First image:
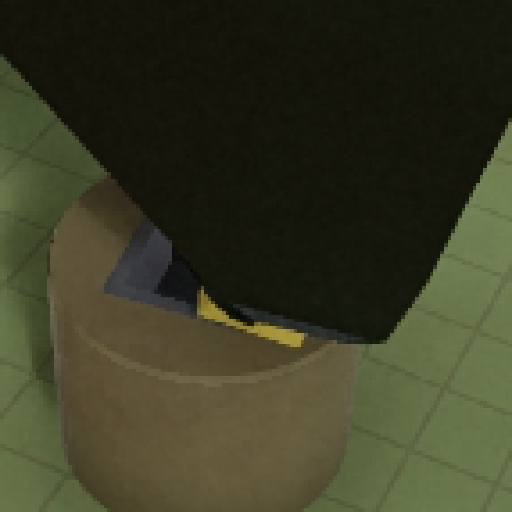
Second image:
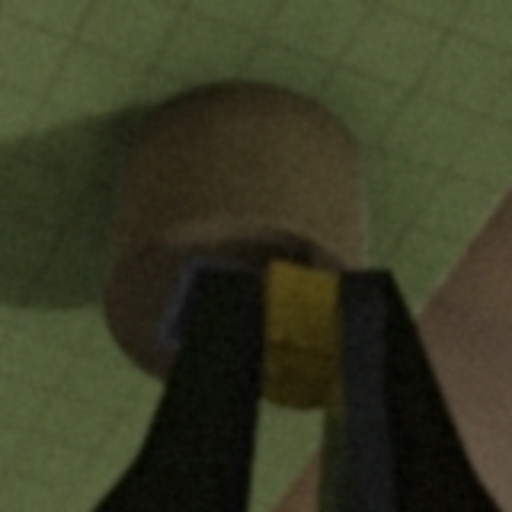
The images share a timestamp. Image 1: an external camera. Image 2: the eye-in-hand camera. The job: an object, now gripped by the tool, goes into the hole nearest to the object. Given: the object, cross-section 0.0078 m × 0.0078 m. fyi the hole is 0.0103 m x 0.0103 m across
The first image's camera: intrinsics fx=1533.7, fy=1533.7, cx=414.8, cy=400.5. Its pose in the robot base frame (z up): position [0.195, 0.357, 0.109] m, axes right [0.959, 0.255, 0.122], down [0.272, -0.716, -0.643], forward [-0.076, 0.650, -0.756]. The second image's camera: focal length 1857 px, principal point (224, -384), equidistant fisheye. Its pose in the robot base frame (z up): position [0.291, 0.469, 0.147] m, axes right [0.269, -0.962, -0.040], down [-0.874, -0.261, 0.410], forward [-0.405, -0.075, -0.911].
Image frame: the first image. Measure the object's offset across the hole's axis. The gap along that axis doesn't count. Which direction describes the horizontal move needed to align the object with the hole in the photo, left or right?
Left
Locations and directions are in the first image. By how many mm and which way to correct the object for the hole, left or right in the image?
4.4 mm left
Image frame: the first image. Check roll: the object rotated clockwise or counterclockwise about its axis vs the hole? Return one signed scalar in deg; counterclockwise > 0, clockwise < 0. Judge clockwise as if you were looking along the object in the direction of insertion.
-3
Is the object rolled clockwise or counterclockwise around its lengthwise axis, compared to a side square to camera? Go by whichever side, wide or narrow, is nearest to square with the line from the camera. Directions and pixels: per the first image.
clockwise
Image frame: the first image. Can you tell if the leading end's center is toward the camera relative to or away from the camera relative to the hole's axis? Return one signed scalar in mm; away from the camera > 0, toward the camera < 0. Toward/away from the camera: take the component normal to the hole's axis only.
-5.9
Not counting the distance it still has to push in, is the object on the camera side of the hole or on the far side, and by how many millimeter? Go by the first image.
On the camera side, 5.9 mm.
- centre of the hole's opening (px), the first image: (211, 257)
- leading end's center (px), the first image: (268, 296)
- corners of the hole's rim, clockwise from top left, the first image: (172, 198), (295, 232), (253, 321), (123, 284)
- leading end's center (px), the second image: (299, 299)
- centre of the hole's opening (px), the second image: (235, 315)
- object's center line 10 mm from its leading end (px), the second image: (296, 378)
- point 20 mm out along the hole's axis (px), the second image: (227, 478)
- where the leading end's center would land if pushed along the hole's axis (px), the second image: (299, 282)
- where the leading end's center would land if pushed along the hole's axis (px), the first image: (266, 316)
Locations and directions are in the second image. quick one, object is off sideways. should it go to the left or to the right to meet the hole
to the left
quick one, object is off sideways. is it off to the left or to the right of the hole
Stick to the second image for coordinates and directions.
to the right
